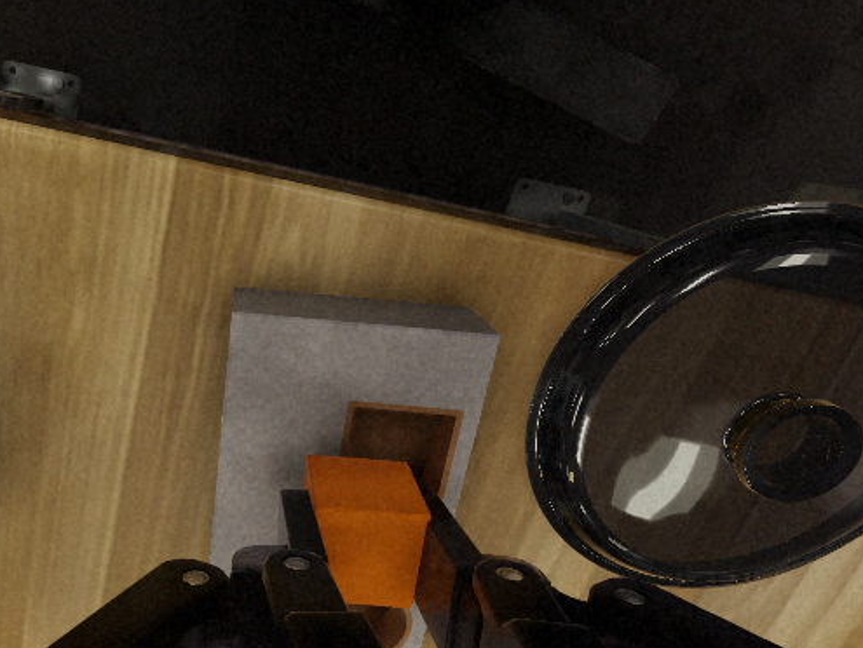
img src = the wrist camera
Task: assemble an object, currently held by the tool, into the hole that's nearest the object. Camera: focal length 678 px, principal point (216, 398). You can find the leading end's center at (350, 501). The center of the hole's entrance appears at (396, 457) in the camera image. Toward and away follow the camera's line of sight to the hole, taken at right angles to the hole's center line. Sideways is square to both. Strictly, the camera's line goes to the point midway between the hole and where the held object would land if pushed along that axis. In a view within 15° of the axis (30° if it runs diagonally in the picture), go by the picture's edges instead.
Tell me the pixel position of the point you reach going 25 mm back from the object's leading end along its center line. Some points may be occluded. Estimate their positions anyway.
(365, 557)
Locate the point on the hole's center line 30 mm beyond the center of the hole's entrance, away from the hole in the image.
(421, 517)
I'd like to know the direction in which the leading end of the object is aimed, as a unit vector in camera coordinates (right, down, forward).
[0.05, -0.38, 0.92]
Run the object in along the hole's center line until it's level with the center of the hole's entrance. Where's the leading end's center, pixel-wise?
(345, 482)
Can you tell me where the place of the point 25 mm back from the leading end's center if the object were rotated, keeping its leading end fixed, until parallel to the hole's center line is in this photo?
(365, 557)
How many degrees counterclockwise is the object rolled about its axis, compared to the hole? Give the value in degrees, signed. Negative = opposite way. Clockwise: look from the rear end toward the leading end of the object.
1
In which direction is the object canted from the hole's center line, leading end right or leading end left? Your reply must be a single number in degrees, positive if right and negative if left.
0
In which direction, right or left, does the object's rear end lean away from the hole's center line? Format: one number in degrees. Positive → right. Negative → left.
0
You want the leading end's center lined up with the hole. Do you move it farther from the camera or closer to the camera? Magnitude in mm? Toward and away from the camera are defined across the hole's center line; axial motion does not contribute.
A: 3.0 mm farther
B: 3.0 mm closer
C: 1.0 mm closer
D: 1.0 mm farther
B
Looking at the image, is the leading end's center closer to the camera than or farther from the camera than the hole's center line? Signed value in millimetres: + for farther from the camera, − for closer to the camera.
3.0
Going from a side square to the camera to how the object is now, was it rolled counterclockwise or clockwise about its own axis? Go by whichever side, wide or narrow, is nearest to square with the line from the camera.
Clockwise
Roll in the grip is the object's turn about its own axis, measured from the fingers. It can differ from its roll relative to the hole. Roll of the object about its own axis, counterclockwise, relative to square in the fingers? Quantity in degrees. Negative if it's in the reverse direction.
-2
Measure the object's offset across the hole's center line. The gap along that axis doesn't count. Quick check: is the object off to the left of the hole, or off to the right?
It's off to the left.
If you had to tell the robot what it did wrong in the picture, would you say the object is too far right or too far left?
I'd say it's too far left.
